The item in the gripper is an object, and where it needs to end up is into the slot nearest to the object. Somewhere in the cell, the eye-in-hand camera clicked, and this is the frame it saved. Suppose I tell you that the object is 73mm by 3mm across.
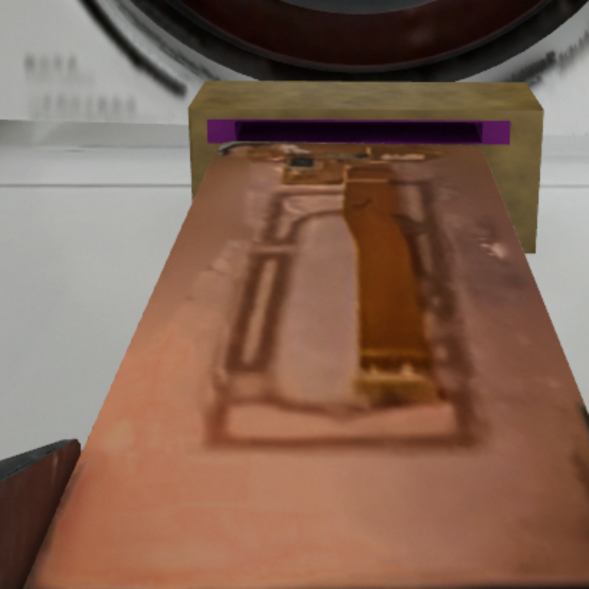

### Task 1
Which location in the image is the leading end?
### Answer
[350, 147]
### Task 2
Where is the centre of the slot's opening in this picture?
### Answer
[358, 131]
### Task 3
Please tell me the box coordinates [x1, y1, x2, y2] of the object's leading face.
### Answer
[227, 140, 473, 155]
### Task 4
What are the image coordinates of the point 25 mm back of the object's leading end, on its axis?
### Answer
[350, 184]
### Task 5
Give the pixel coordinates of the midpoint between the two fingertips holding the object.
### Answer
[343, 451]
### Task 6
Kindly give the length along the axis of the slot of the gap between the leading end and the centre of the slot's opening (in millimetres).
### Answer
25.3
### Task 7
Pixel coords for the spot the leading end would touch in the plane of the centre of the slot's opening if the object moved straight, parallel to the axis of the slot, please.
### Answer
[351, 118]
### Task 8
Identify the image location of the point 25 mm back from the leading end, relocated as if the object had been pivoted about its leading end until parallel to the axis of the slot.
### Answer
[349, 183]
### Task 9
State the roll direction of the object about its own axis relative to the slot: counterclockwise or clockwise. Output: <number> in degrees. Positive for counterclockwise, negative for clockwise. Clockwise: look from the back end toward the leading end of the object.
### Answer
-1
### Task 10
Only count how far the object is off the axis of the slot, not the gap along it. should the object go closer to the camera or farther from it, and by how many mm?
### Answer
farther from the camera, 4.4 mm
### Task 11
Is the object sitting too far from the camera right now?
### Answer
No
